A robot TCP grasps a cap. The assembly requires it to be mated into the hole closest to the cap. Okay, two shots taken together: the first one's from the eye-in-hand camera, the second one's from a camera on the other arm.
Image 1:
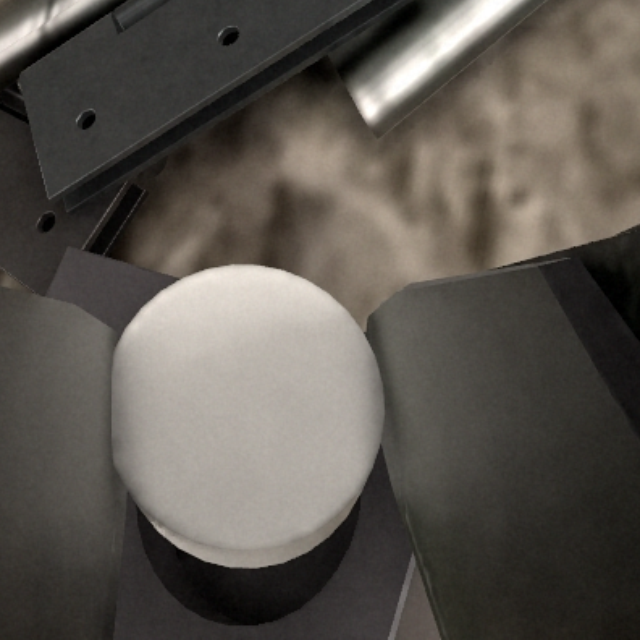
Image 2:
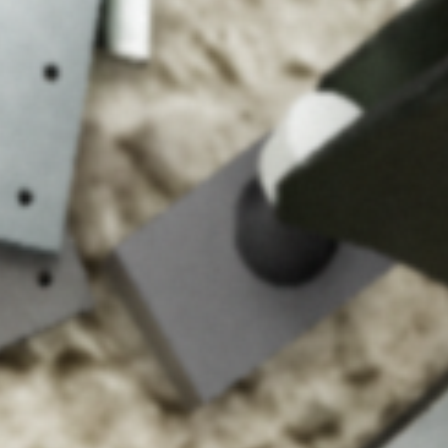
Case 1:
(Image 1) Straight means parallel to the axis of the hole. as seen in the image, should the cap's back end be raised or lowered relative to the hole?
it should be lowered.
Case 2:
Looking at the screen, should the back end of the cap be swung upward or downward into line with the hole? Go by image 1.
downward
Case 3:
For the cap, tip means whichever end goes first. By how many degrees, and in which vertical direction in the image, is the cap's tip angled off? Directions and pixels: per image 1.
10.9° down
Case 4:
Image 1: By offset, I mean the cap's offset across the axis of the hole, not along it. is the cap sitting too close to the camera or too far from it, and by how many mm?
too close to the camera, 4.3 mm
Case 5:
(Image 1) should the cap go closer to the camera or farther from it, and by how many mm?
farther from the camera, 4.3 mm
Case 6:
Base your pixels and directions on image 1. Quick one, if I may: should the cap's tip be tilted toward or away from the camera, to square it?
Toward
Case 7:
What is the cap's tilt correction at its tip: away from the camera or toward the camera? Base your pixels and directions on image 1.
The tip needs 22.2° toward the camera.
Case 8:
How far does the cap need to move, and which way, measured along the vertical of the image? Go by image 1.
5.8 mm toward the bottom
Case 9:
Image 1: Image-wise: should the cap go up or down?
Down
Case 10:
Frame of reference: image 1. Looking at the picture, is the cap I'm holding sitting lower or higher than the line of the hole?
higher
